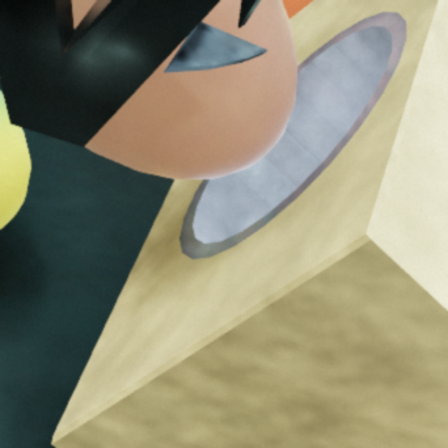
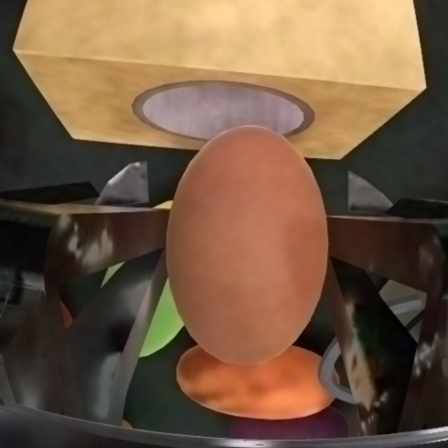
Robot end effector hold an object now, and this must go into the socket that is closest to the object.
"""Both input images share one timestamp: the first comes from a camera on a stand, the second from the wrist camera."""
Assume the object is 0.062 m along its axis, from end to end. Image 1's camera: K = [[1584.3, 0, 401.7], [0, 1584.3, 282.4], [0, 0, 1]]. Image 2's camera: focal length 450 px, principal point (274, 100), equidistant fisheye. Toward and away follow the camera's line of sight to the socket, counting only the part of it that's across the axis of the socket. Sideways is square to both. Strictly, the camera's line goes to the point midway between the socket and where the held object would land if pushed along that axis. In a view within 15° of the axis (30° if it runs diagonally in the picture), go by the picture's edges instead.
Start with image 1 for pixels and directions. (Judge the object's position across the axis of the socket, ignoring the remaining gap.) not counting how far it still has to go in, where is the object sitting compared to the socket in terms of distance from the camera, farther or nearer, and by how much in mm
nearer, 6.8 mm
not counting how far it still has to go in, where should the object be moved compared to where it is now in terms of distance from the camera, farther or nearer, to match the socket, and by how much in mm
farther, 6.8 mm
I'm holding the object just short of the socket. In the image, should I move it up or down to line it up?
up
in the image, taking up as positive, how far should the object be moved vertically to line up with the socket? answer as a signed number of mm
+4.3 mm
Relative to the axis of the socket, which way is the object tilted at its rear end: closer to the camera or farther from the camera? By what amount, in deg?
1 degree closer
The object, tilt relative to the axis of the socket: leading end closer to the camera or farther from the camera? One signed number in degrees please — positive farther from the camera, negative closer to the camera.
1
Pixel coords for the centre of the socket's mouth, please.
(290, 132)
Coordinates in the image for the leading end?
(266, 149)
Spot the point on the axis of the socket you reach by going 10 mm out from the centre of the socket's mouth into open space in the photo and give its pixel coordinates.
(242, 87)
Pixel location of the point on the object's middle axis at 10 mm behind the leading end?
(219, 100)
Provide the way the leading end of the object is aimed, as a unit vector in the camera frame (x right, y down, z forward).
[0.63, 0.66, 0.40]
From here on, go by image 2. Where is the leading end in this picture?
(252, 128)
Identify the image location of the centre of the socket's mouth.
(223, 117)
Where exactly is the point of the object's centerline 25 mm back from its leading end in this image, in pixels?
(248, 219)
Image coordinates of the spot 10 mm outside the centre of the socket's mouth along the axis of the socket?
(221, 152)
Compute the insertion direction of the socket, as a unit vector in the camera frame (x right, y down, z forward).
[0.01, -0.92, 0.39]
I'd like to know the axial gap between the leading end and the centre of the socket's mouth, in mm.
2.8
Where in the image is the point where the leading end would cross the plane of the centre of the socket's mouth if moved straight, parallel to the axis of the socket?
(252, 119)
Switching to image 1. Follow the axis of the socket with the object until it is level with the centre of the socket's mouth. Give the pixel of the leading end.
(280, 162)
